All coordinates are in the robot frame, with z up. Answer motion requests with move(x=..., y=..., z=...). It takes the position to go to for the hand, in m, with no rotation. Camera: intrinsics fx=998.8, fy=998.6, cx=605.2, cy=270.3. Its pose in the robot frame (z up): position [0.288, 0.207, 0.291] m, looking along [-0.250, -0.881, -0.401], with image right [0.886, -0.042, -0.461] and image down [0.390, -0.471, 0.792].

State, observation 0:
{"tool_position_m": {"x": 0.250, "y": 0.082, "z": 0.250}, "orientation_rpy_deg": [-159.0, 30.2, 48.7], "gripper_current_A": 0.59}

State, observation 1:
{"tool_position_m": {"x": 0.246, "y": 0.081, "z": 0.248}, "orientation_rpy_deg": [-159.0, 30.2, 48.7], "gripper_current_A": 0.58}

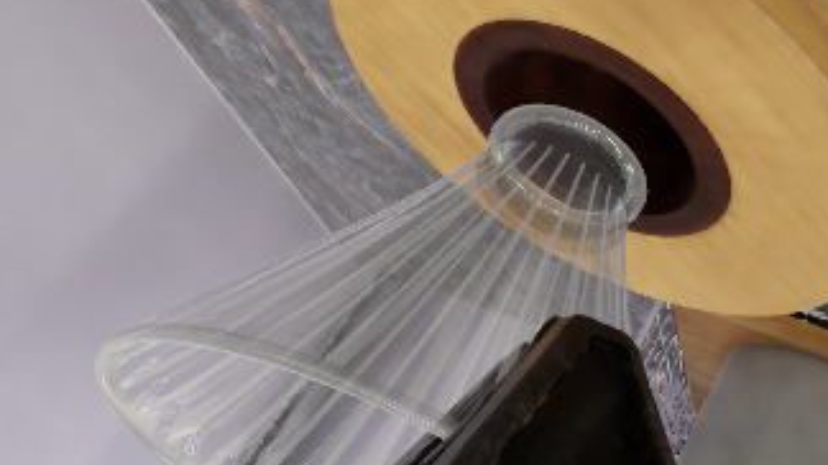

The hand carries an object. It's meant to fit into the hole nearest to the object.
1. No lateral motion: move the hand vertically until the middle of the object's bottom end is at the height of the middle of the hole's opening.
move(x=0.246, y=0.081, z=0.243)
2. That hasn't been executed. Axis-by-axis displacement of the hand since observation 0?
{"x": -0.004, "y": -0.001, "z": -0.002}
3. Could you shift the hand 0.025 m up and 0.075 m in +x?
move(x=0.321, y=0.081, z=0.273)
